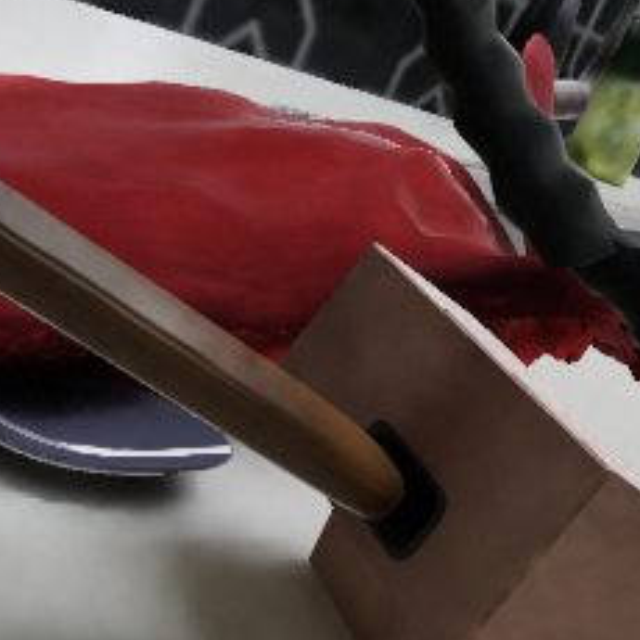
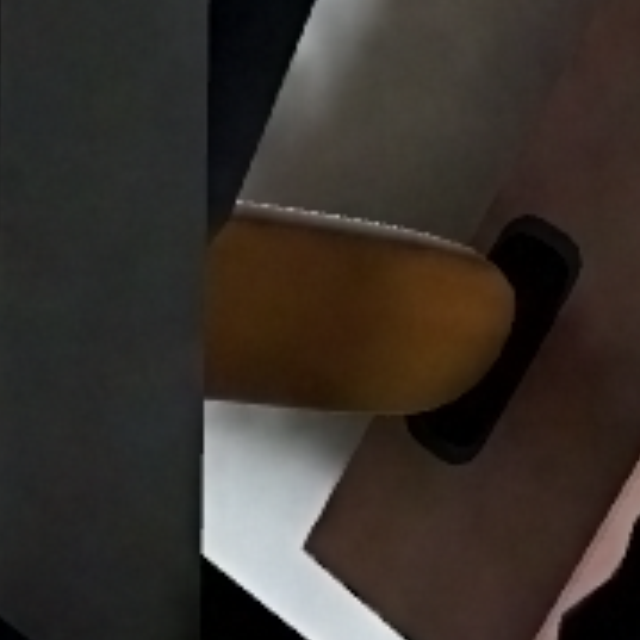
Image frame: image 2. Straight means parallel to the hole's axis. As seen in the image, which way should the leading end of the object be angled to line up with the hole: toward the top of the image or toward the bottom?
bottom

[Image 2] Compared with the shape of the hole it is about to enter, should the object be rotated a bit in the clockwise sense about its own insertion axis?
No
